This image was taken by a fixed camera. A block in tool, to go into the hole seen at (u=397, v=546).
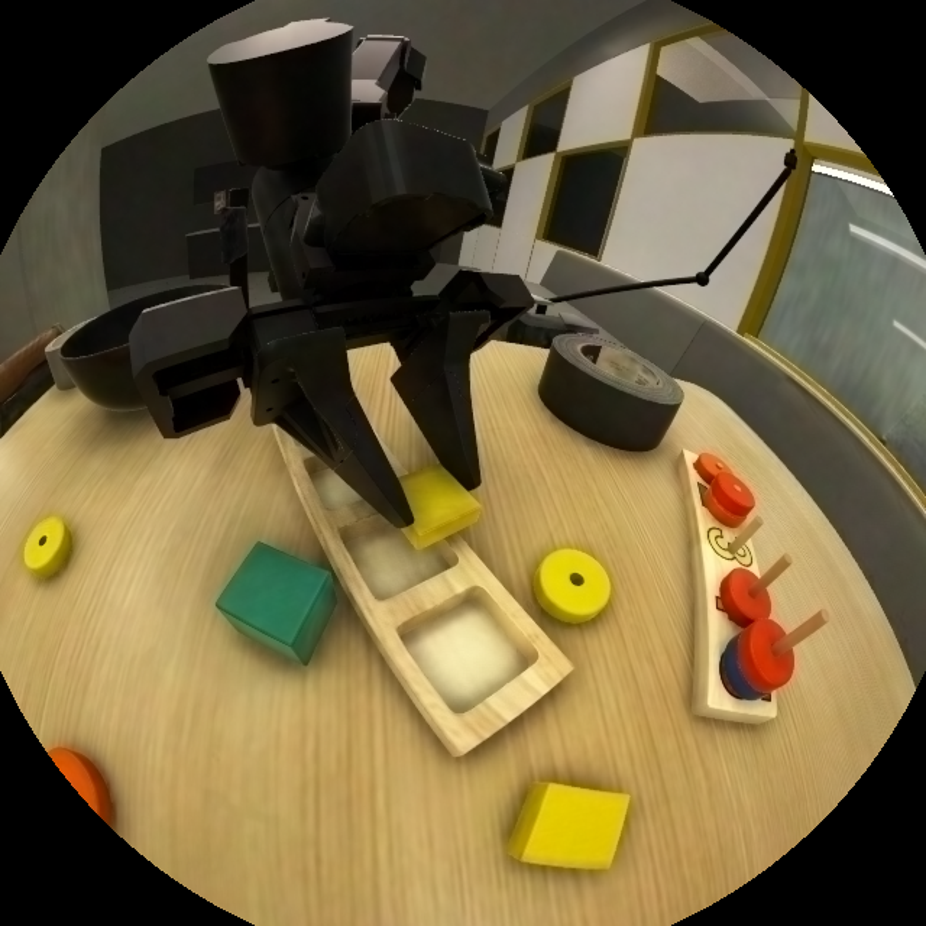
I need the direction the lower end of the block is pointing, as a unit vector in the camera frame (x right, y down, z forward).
[-0.18, 0.76, 0.63]
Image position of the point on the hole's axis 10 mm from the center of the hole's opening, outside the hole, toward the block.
[398, 531]
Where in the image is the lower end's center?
[427, 511]
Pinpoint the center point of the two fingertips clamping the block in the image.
[442, 505]
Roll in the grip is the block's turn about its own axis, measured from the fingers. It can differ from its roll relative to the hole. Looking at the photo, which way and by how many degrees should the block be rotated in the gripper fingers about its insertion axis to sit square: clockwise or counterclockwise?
counterclockwise, 6.2°
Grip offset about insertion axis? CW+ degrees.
+6.2°
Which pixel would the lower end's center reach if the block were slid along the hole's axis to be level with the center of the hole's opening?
[426, 520]
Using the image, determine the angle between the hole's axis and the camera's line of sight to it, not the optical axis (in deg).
35.4
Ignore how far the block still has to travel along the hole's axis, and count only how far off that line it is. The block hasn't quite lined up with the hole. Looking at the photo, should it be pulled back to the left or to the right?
It should be pulled back to the left.
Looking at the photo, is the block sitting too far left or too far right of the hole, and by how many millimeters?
Too far right, 11.3 mm
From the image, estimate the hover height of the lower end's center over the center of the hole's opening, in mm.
5.8
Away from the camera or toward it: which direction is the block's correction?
Toward the camera.
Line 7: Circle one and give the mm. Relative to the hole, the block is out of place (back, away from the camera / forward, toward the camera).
Back, away from the camera, 16.1 mm
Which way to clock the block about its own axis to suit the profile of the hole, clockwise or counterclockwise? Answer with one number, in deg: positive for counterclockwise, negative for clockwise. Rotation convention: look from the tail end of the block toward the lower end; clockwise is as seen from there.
-1.9
